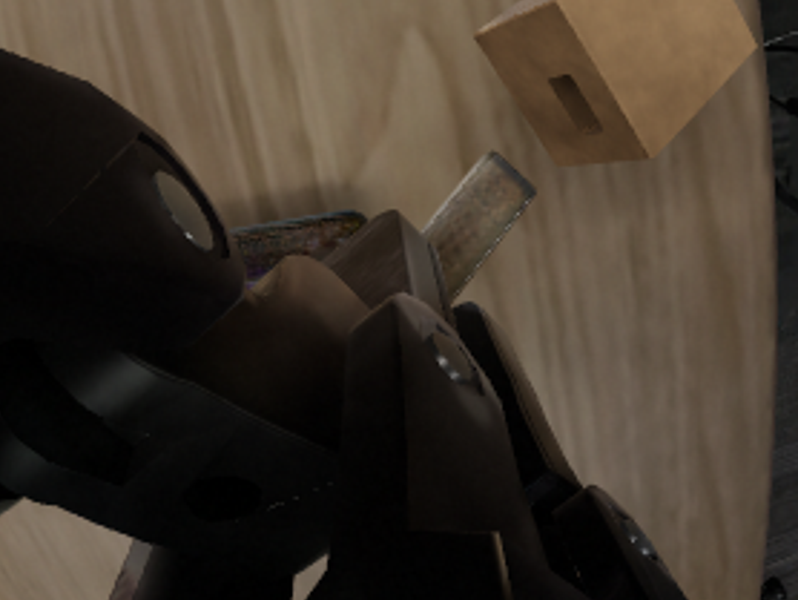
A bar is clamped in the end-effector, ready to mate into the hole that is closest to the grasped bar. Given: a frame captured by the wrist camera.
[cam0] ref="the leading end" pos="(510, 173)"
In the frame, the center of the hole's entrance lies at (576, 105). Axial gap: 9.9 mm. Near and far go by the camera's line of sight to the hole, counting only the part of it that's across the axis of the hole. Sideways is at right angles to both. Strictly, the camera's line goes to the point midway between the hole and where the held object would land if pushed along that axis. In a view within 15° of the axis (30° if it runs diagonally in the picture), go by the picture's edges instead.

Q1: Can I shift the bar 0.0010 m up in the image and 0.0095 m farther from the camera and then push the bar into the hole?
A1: No. That move goes the wrong way. Tilt the bar's back end 9° up in the image, pivoting on its leading end. Twist it 12° clockwise, as seen from its back end. Move the bar 0.0010 m up in the image and 0.0095 m closer to the camera. Then slide it straight in.
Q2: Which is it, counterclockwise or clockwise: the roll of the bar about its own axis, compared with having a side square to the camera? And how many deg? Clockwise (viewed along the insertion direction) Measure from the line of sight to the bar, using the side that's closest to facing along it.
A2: clockwise, 10°
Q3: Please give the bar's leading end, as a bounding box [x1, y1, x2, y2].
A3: [480, 147, 540, 197]
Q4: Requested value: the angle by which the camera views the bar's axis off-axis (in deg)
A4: 64°
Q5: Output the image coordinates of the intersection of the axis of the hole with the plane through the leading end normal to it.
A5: (529, 147)
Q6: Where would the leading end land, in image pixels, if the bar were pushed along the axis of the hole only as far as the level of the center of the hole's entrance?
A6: (554, 133)
